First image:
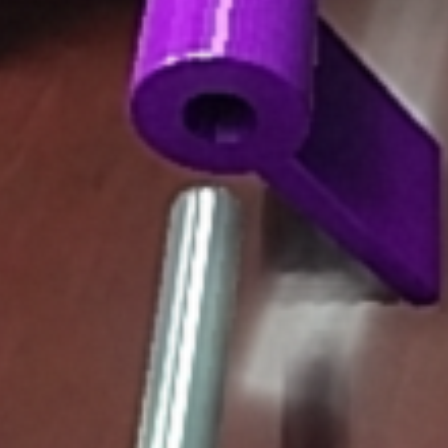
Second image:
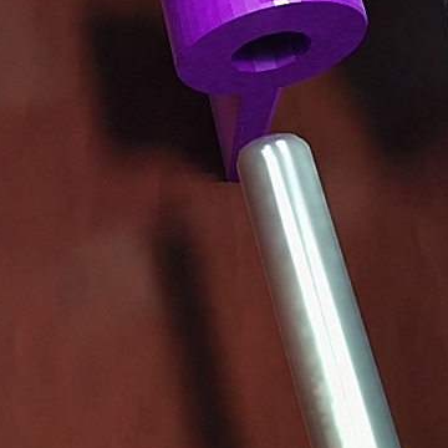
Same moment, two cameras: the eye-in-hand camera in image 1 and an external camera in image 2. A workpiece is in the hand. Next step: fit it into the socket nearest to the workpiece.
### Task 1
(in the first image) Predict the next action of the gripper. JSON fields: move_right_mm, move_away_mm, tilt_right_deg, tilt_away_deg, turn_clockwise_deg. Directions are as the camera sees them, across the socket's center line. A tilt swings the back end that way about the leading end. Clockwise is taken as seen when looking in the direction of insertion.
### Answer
{"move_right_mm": 0.0, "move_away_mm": -4.0, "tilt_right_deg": 0, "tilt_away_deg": 2, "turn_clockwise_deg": 0}
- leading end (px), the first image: [209, 199]
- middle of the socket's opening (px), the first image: [219, 118]
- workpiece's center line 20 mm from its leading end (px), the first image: [194, 316]
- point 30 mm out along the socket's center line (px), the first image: [197, 292]
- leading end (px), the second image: [267, 141]
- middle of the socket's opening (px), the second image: [270, 52]
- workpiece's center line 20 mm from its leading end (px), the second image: [307, 282]
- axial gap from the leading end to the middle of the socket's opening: 11.7 mm
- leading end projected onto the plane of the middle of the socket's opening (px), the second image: [248, 65]
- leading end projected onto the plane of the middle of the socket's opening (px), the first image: [217, 136]
